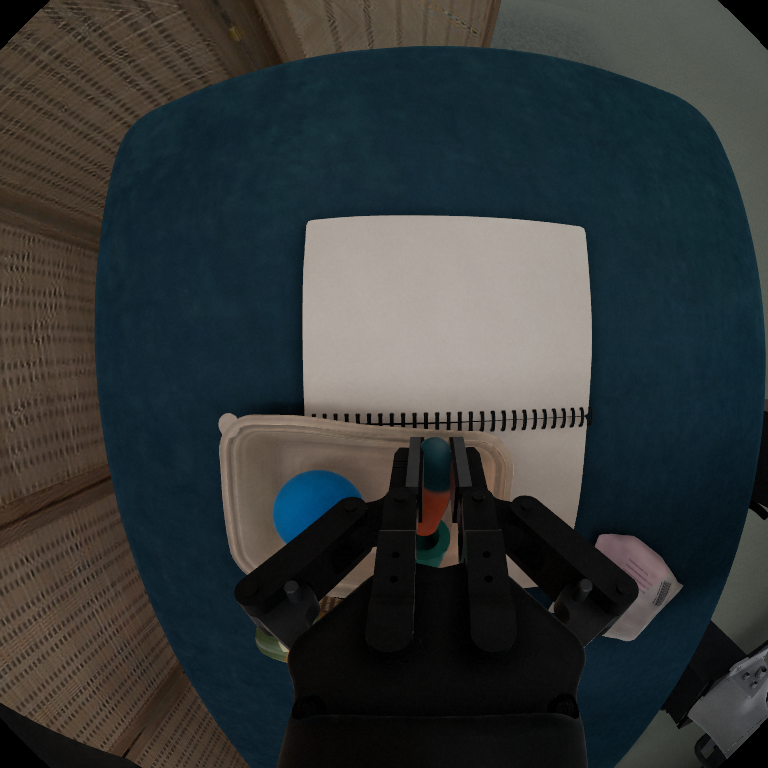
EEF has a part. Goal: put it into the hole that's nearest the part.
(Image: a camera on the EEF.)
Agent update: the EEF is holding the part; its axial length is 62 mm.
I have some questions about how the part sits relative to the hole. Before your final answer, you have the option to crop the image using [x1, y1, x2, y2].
[310, 390, 500, 580]
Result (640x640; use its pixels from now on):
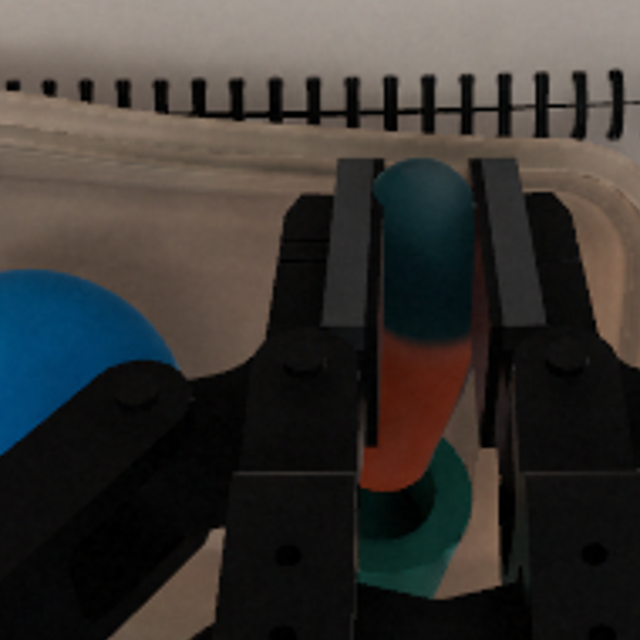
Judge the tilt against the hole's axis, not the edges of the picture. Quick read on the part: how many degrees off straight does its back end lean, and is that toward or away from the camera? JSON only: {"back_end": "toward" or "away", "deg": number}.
{"back_end": "away", "deg": 3.9}
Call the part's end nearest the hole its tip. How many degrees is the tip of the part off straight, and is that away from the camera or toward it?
3.9°, toward the camera
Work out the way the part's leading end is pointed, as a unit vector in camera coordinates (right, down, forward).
[-0.10, 0.84, 0.53]
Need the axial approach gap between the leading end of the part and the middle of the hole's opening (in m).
0.0104 m
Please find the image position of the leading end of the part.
[376, 446]
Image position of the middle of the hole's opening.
[376, 487]
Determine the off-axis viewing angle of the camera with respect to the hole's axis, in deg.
31.4°
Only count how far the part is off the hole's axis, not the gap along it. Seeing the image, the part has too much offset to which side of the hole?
The left
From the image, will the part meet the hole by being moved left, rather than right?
No
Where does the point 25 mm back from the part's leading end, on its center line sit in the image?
[404, 352]
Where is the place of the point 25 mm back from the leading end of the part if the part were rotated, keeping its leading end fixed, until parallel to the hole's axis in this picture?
[400, 360]
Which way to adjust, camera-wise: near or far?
Near.
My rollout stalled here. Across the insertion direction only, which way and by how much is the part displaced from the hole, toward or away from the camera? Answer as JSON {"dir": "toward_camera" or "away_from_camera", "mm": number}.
{"dir": "away_from_camera", "mm": 1.7}
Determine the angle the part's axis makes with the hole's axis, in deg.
3.9°
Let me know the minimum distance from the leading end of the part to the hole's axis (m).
0.0027 m
